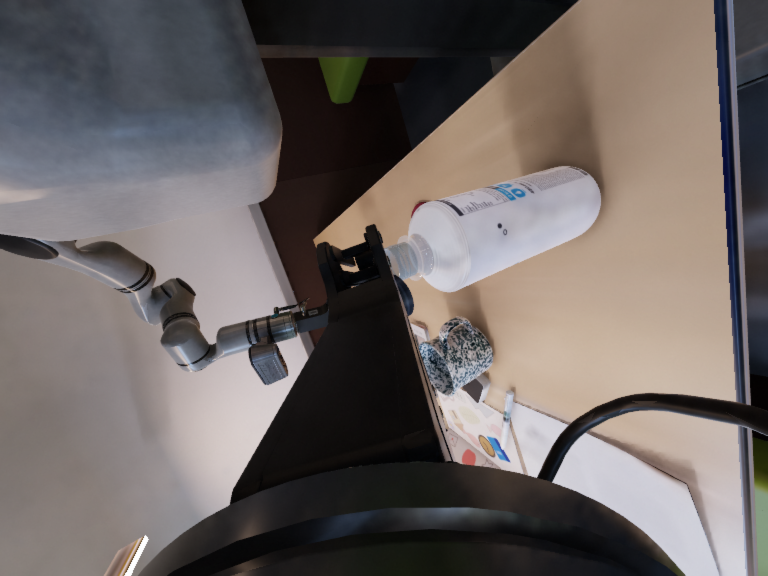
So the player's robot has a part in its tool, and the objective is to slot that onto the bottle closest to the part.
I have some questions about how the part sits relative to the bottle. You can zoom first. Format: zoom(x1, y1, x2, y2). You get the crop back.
zoom(340, 220, 470, 350)
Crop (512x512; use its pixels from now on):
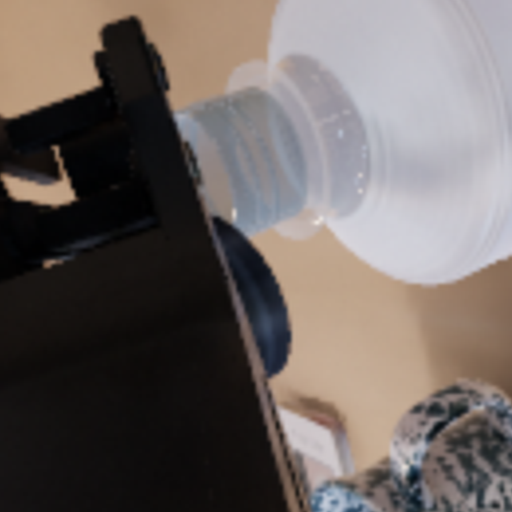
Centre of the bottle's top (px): (196, 179)
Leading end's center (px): (228, 296)
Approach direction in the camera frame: [0.86, -0.34, 0.37]
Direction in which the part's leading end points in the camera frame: [0.77, -0.40, 0.49]
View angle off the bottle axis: 65 degrees
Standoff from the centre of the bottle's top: 4.4 mm
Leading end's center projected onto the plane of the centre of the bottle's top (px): (250, 287)

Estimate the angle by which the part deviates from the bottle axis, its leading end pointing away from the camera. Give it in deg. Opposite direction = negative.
8

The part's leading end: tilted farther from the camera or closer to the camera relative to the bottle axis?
Farther

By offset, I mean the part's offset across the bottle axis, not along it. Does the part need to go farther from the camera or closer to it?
Farther from the camera, by 4.8 mm.

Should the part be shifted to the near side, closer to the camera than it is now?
No

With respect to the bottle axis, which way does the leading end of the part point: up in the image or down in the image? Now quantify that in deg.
Up, 5 degrees

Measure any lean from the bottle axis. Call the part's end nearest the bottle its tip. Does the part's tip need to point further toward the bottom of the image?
Yes
